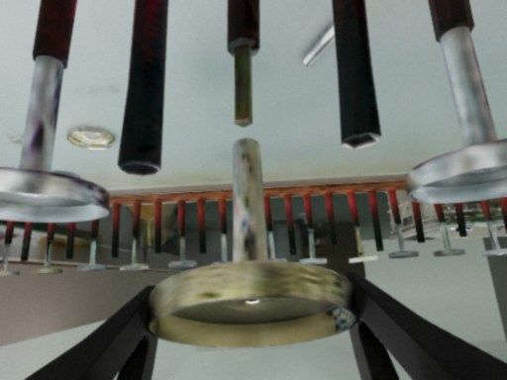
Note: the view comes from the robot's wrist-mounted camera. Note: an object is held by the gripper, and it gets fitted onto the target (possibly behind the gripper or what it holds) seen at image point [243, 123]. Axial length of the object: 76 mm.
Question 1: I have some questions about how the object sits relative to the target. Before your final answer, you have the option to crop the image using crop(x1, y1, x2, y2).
crop(150, 80, 290, 220)
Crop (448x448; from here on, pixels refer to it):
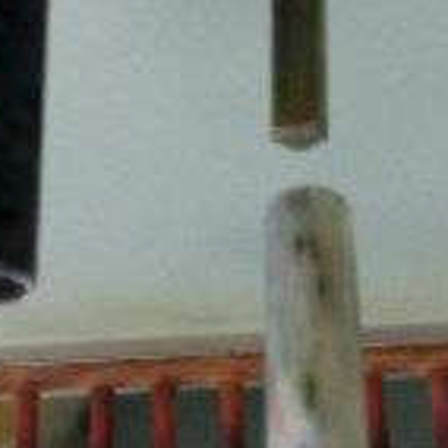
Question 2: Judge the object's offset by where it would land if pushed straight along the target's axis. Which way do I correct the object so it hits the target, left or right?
left
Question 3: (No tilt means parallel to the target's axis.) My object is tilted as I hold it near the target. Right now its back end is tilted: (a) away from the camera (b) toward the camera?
b
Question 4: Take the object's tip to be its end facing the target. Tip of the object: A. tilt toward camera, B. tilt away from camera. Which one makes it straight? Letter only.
A
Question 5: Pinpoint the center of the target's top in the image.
(299, 139)
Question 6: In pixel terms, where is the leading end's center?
(308, 216)
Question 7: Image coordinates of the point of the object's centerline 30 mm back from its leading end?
(315, 399)
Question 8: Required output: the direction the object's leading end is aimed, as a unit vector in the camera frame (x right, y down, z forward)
[-0.04, -0.82, 0.57]
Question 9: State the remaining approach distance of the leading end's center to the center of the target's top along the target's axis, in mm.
12 mm
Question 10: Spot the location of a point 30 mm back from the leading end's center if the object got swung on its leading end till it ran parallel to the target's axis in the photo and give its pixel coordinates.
(317, 429)
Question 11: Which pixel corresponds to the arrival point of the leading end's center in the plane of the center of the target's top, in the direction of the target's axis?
(305, 138)
